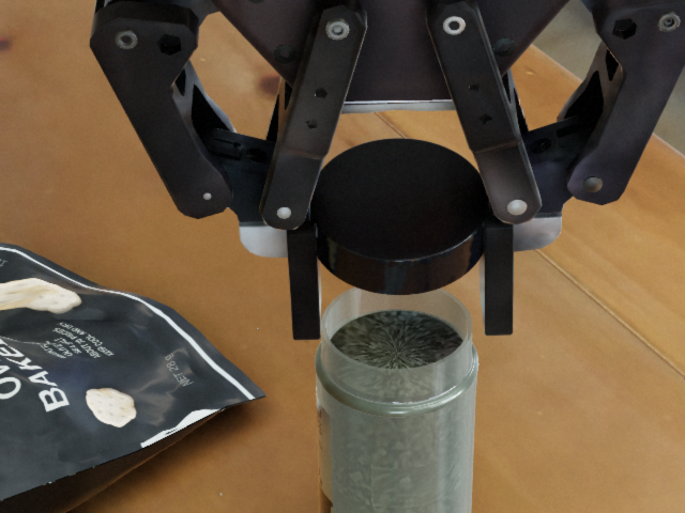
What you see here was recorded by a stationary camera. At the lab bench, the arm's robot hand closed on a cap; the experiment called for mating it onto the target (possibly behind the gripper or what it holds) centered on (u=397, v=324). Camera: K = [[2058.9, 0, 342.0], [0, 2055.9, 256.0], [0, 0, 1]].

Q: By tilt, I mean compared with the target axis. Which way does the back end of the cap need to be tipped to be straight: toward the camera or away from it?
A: The back end needs to be tipped away from the camera.
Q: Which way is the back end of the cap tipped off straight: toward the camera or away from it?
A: The back end is tipped toward the camera.
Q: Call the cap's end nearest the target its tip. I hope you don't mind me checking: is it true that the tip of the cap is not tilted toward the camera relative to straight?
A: Yes
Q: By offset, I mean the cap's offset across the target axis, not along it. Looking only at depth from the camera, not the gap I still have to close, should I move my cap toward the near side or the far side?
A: Toward the far side.
